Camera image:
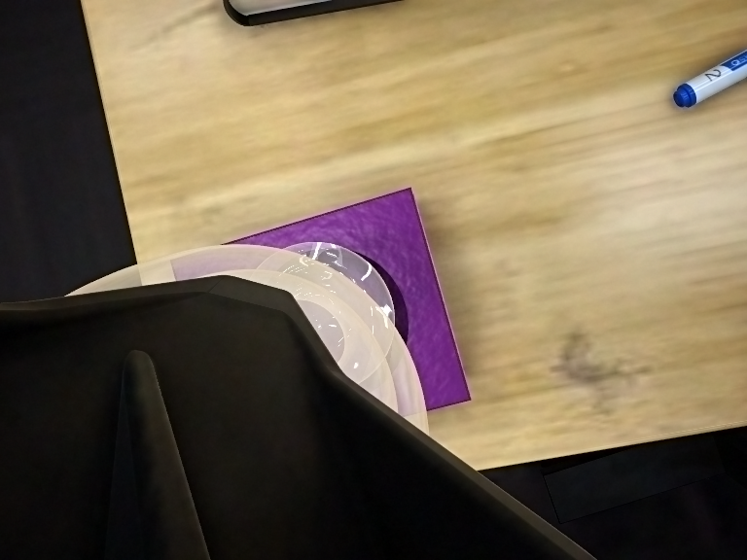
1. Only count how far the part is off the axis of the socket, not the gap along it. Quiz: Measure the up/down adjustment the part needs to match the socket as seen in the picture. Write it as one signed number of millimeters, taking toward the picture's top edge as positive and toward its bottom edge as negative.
-3.8 mm

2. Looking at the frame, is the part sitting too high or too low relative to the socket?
Too high

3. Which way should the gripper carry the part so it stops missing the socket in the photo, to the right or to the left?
It should carry it to the right.

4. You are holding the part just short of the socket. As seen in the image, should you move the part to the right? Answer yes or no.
Yes

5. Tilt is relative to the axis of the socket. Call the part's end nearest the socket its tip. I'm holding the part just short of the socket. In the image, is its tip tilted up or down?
Up
